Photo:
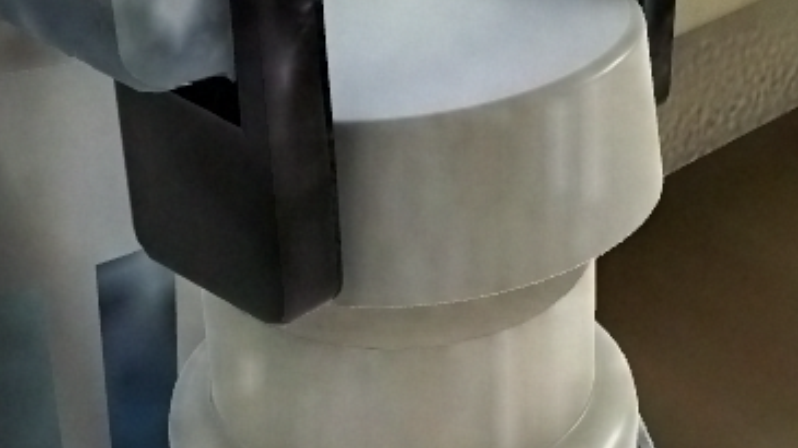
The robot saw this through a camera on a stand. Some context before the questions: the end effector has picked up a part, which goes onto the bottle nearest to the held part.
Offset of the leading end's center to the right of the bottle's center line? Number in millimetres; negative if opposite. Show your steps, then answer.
Leading end at x=438, y=199, bottle at x=399, y=231
Gap along the axis ≈ 6.3 mm
Pushed straight on, it lands at x=439, y=251
Its miss has a component of 40.0 px right
Scale that way ≈ 9.68 px/mm
Offset = 40.0 / 9.68 = 4.1 mm
Final answer: 4.1
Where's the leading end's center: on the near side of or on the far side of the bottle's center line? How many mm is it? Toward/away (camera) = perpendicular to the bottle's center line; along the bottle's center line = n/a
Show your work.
Leading end at x=438, y=199, bottle at x=399, y=231
Gap along the axis ≈ 6.3 mm
Pushed straight on, it lands at x=439, y=251
Its miss has a component of 21.0 px to the near side
Scale that way ≈ 5.26 px/mm
Offset = 21.0 / 5.26 = 4.0 mm
Final answer: Near side, 4.0 mm
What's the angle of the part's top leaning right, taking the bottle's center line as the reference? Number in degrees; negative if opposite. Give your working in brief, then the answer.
Leading end at x=438, y=199
10 mm back along its center line: x=424, y=110
If it were straight, that would be at x=437, y=114
The difference has a component of 12.5 px left
At about 10.15 px/mm, that's 12.5 / 10.15 = 1.2 mm
Its top leans asin(1.2 / 10) = 7° that way, so its leading end points right
Final answer: -7
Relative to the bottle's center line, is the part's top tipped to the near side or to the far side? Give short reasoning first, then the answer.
Leading end at x=438, y=199
10 mm back along its center line: x=424, y=110
If it were straight, that would be at x=437, y=114
The difference has a component of 5.9 px to the far side
At about 4.94 px/mm, that's 5.9 / 4.94 = 1.2 mm
Its top leans asin(1.2 / 10) = 7° that way, so its leading end points to the near side
Final answer: Far side
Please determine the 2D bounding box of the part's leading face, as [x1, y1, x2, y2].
[209, 109, 661, 309]
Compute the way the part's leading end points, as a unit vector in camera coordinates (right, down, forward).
[0.07, 0.90, 0.43]
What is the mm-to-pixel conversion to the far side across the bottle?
5.2
